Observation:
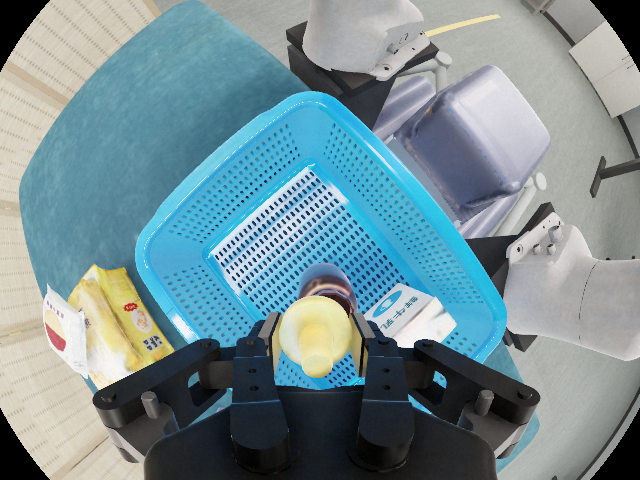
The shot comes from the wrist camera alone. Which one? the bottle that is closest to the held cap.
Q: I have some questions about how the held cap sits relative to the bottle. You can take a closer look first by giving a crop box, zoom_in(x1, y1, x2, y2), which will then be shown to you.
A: zoom_in(250, 270, 380, 400)
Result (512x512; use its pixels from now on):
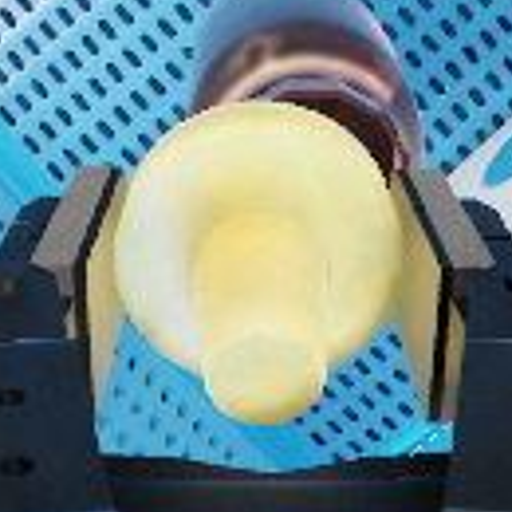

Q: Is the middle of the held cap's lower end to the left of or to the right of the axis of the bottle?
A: left
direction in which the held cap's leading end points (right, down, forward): [-0.03, -0.05, 1.00]
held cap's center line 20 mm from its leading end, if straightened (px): (257, 273)
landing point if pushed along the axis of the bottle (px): (258, 185)

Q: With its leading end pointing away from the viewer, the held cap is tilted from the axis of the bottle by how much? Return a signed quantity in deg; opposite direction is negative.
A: -5.0
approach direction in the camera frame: [-0.01, 0.04, 1.00]
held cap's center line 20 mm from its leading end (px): (260, 285)
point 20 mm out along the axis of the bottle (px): (320, 217)

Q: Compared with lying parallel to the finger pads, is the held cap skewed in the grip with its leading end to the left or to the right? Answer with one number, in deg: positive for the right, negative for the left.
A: -0.1
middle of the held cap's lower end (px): (258, 227)

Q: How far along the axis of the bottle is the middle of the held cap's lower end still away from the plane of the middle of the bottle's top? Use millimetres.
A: Can't tell exactly from this far: about 17 to 36 mm. A closer look would help.
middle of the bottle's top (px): (314, 183)
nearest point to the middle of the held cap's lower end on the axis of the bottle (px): (322, 224)
